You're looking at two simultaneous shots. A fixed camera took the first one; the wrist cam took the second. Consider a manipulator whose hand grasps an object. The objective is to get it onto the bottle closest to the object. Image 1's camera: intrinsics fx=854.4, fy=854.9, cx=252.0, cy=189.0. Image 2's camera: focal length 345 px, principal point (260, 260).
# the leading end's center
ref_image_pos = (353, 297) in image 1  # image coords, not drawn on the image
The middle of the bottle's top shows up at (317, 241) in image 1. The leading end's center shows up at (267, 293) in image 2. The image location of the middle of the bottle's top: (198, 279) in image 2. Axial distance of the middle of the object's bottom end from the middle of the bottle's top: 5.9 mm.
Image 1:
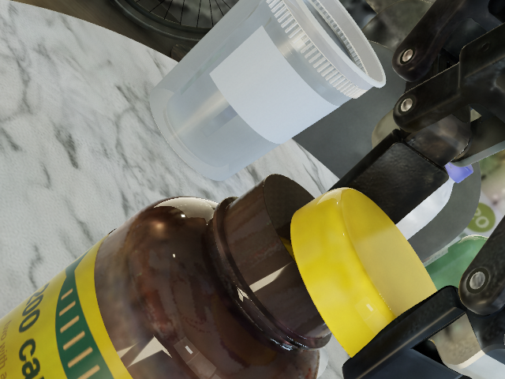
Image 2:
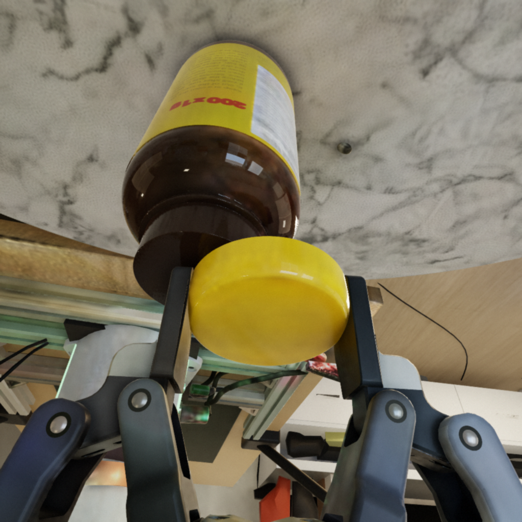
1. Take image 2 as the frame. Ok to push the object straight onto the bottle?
Not yet. Tilt the object's tail end 2° away from the camera, pivoting on its leading end. Shift the object 25.9 mm left and 3.5 mm away from the camera. Then slide it straight on.
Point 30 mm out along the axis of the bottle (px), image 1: (399, 184)
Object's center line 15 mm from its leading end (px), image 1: (399, 270)
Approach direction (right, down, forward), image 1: [-0.74, 0.56, 0.37]
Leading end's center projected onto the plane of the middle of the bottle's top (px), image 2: (267, 281)
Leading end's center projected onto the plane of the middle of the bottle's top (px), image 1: (336, 308)
